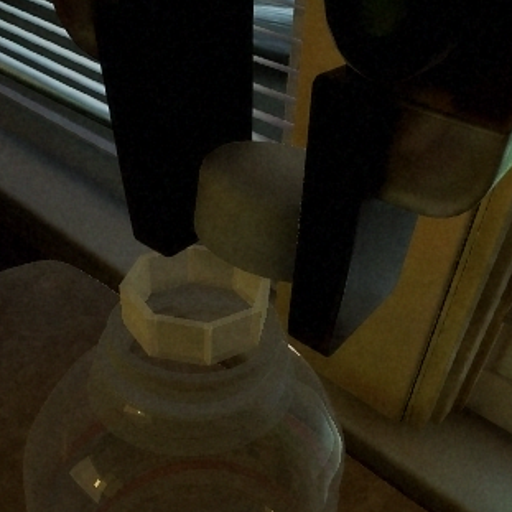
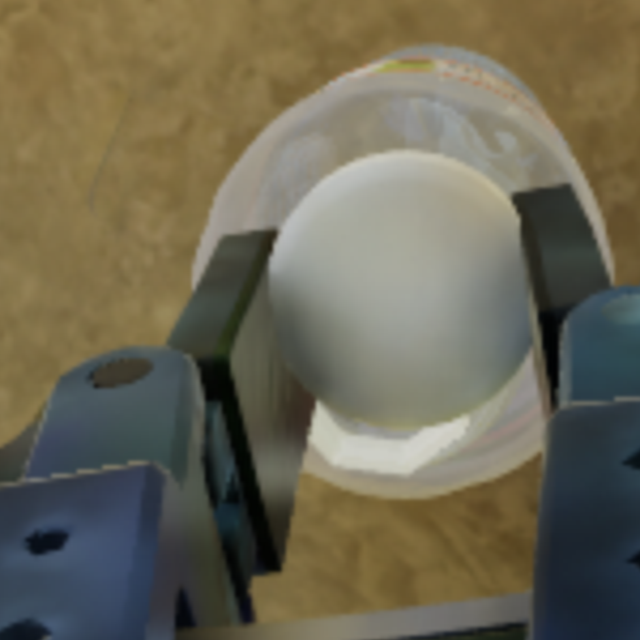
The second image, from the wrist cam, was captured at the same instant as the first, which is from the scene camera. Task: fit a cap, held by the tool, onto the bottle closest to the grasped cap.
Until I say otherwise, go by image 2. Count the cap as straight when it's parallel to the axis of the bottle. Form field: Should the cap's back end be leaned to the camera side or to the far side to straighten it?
The back end should be leaned 4.2° to the far side.
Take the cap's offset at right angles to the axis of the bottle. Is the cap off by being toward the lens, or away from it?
Toward the lens, 14.2 mm.
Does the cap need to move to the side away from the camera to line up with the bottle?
Yes
